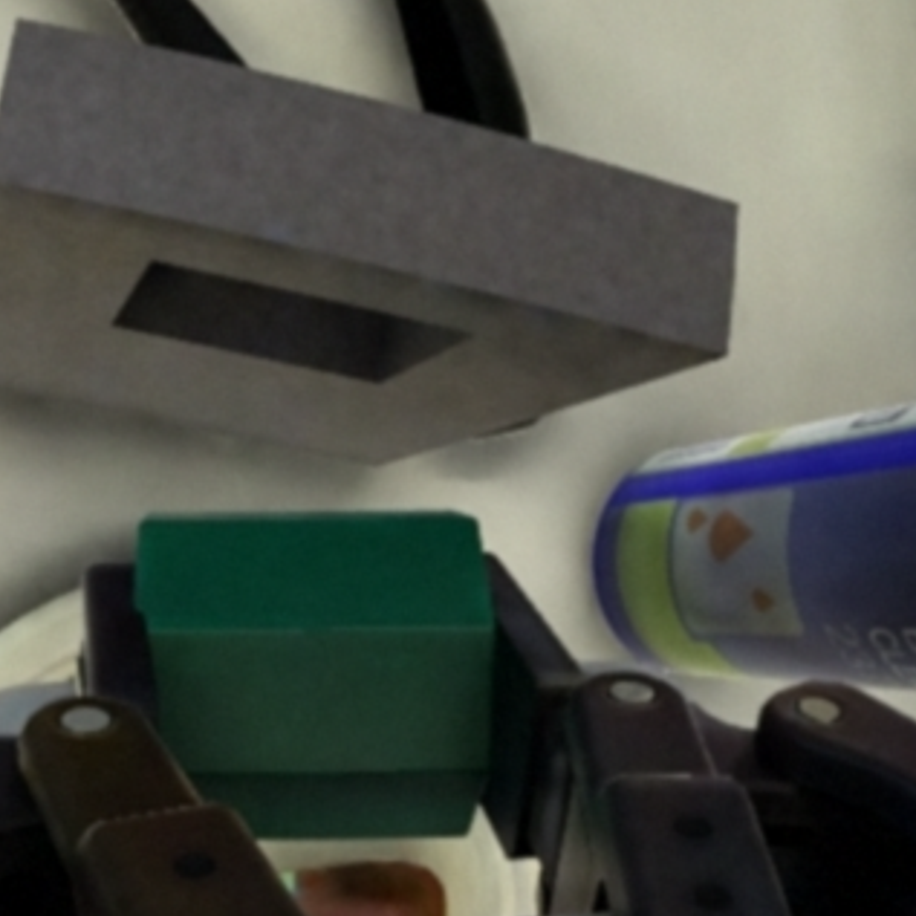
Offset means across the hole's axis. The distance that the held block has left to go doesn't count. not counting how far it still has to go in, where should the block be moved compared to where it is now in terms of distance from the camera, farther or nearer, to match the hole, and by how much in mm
farther, 10.2 mm
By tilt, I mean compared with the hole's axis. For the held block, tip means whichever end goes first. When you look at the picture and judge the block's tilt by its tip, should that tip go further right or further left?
The tip should go further right.
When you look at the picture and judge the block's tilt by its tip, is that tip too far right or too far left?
The tip is too far left.
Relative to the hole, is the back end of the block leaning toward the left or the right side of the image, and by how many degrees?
Toward the right side, 10 degrees
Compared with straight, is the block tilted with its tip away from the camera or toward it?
It's tilted with its tip toward the camera.
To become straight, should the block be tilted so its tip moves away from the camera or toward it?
It should be tilted so its tip moves away from the camera.
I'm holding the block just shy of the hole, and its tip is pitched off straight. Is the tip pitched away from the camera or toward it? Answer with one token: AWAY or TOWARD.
TOWARD
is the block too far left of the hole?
no
